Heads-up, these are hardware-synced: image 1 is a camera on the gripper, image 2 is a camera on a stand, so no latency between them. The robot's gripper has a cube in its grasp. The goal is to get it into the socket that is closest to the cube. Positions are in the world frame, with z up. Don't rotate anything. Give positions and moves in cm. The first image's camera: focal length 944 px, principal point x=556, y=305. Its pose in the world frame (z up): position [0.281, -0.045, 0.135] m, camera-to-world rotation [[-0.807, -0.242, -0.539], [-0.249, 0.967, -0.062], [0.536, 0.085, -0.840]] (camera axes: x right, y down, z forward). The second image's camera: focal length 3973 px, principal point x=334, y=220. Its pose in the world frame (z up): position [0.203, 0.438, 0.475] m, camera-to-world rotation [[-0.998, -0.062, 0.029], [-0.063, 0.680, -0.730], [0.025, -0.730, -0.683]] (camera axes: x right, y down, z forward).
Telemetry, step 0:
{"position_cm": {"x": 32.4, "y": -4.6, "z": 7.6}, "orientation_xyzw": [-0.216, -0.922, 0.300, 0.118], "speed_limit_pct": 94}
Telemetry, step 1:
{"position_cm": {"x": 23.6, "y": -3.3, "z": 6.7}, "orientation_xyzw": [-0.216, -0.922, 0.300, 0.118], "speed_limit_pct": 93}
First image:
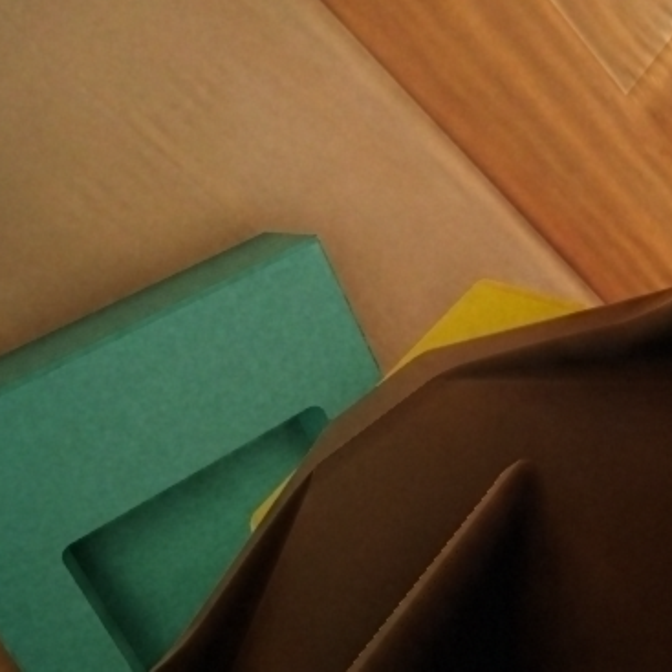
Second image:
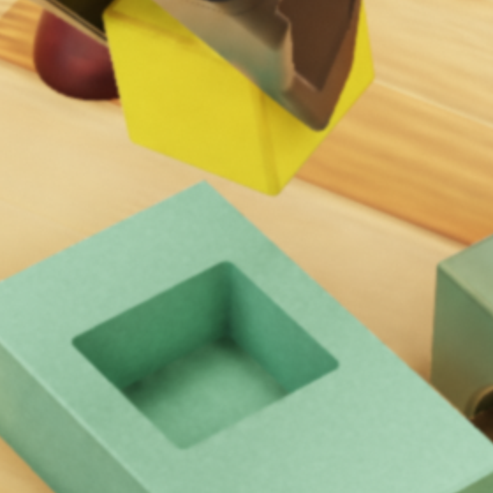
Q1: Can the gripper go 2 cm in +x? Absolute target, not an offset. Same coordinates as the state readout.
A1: {"x": 25.6, "y": -3.3, "z": 6.7}

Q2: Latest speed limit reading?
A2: 93%
